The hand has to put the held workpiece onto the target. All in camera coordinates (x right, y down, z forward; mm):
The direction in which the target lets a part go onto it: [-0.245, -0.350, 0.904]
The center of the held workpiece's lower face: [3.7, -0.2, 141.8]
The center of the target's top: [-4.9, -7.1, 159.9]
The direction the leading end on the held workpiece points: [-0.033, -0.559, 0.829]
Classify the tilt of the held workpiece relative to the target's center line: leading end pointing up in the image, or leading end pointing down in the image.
up
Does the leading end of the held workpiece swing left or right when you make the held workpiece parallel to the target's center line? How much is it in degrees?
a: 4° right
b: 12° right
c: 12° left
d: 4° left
c
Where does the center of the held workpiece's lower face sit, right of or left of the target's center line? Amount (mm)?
right, 3.7 mm
